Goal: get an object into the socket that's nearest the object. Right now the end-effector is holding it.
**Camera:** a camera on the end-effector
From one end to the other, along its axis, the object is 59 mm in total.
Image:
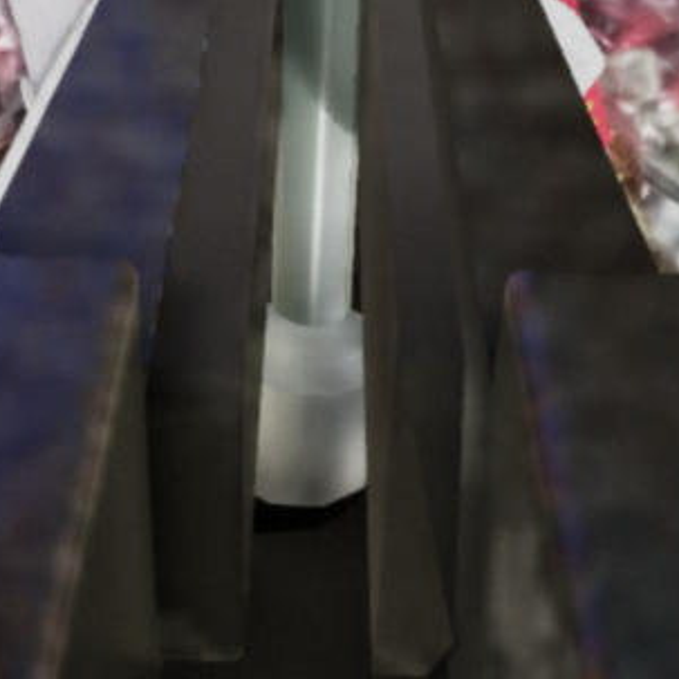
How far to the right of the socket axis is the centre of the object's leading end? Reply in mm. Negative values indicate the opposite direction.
0.7
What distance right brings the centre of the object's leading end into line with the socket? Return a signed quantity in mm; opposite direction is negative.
-0.7
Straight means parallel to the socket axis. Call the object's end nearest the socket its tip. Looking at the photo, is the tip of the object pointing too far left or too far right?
It's pointing too far left.
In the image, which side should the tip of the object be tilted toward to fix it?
Right
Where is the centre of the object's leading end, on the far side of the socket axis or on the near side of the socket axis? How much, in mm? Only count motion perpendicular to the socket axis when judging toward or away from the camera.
7.0 mm to the near side
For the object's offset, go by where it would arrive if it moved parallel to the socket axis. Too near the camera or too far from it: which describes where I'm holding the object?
Too near the camera.
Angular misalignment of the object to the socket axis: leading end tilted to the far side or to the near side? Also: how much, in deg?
4° to the near side
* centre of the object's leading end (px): (297, 469)
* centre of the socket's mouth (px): (286, 462)
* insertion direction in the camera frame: [0.08, 0.90, 0.42]
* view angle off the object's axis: 51°
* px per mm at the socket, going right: 13.3
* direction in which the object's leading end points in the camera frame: [-0.07, 0.94, 0.34]
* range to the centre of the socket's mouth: 9.7 cm
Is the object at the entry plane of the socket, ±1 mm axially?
no
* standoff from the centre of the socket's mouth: 6.0 mm
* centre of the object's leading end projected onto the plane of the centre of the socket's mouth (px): (306, 533)
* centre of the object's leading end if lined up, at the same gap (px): (277, 401)
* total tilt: 10°
